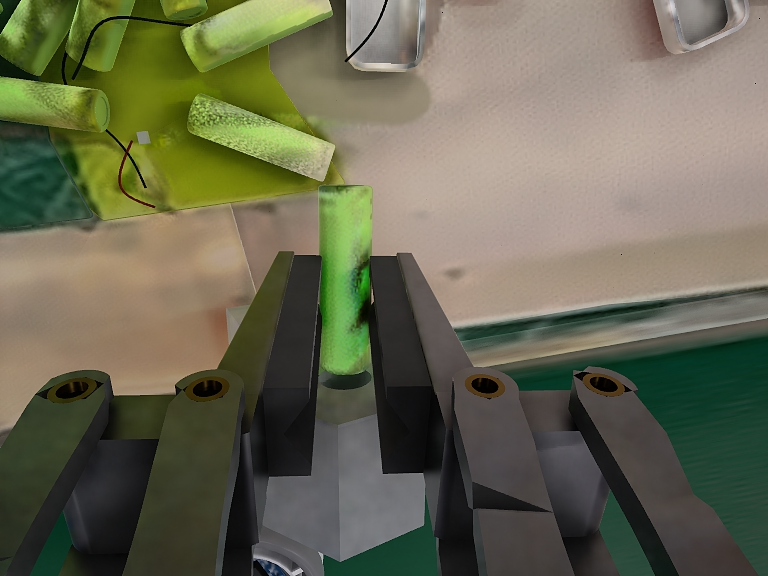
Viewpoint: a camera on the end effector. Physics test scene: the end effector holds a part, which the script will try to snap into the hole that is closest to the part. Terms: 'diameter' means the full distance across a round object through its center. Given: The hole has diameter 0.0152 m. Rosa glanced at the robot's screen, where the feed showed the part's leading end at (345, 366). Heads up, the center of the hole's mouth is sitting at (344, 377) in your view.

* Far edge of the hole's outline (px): (344, 366)
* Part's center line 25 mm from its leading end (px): (345, 282)
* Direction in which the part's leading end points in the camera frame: [-0.02, 0.98, 0.22]
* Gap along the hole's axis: 2 mm
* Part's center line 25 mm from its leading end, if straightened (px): (344, 283)
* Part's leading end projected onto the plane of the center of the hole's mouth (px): (345, 371)
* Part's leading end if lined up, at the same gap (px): (344, 372)
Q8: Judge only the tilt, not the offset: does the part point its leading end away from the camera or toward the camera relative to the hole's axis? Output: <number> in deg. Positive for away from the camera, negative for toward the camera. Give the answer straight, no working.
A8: -3
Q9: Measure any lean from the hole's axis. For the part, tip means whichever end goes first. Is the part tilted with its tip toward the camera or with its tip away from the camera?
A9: It's tilted 3° with its tip toward the camera.
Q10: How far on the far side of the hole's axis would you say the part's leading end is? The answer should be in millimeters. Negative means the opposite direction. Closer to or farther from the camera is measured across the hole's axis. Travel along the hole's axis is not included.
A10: 4
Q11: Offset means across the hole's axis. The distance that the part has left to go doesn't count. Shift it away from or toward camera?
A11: Toward
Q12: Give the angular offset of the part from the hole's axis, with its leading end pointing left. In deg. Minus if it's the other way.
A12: 1
